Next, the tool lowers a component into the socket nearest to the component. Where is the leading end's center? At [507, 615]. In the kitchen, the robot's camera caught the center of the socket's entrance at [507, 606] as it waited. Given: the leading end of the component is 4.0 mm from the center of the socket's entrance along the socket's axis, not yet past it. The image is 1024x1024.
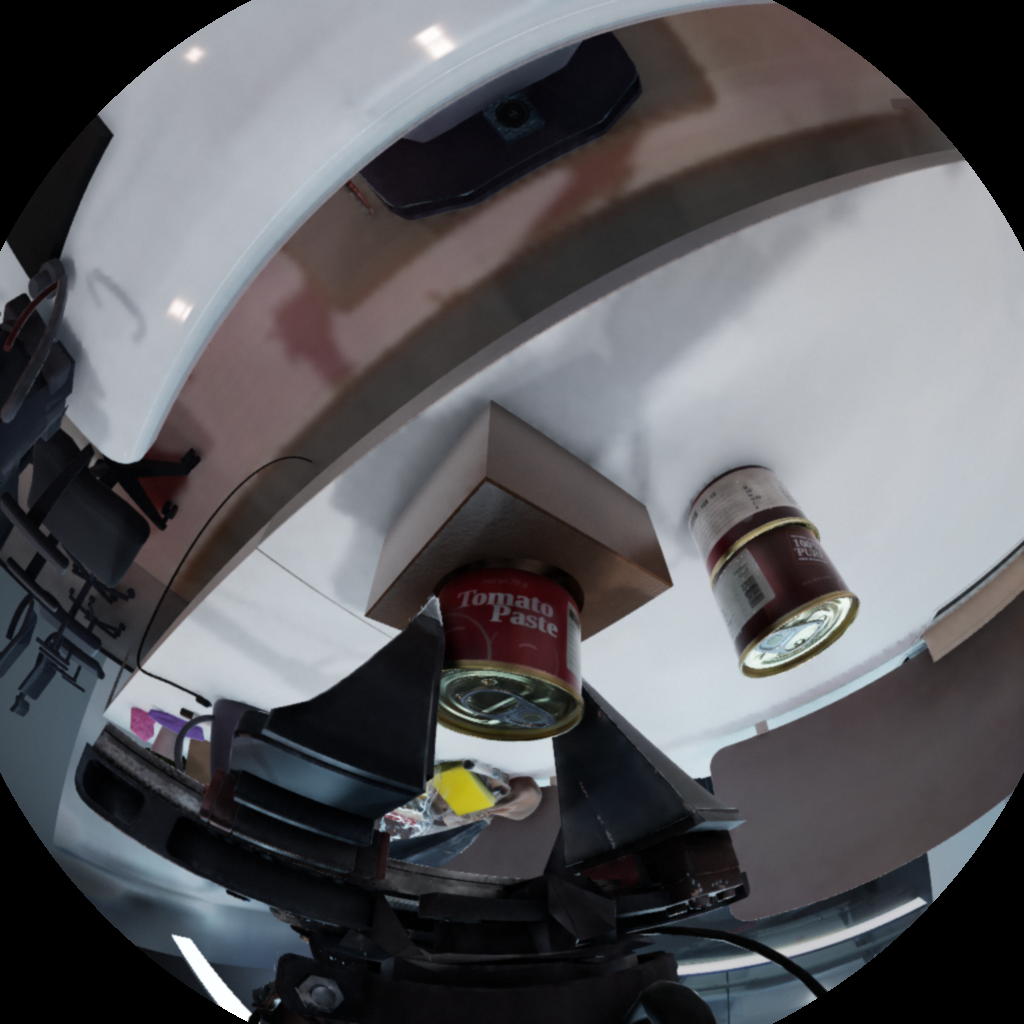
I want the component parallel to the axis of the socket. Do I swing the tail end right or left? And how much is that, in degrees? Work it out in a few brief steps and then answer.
Leading end at [507, 615]
30 mm back along its center line: [497, 688]
If it were straight, that would be at [508, 692]
The difference has a component of 10.1 px left
At about 3.14 px/mm, that's 10.1 / 3.14 = 3.2 mm
Its tail end leans asin(3.2 / 30) = 6° that way, so its leading end points right
=> right, 6°
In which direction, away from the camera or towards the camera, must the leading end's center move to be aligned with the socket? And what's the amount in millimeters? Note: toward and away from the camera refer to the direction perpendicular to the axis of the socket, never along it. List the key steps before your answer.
Leading end at [507, 615], socket at [507, 606]
Gap along the axis ≈ 4.0 mm
Pushed straight in, it lands at [507, 606]
Its miss has a component of 0.3 px towards the camera
Scale that way ≈ 1.48 px/mm
Offset = 0.3 / 1.48 = 0.2 mm
=> away, 0.2 mm
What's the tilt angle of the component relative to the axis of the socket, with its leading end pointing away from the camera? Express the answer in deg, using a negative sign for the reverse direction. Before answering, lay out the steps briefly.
If it were straight, the component would be seen about 58° from end-on
It's seen about 52° from end-on
Its tail end leans 58 - 52 = 6° towards the camera, so its leading end points away from the camera
=> 6
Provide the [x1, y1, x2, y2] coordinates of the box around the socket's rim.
[431, 557, 584, 642]
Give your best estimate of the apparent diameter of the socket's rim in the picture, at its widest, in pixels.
153 px
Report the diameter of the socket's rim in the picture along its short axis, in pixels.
85 px
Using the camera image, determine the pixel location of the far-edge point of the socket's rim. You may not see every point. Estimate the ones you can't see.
[508, 642]
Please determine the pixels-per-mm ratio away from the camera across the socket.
1.5
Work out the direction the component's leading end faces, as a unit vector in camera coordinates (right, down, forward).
[0.09, -0.60, 0.79]
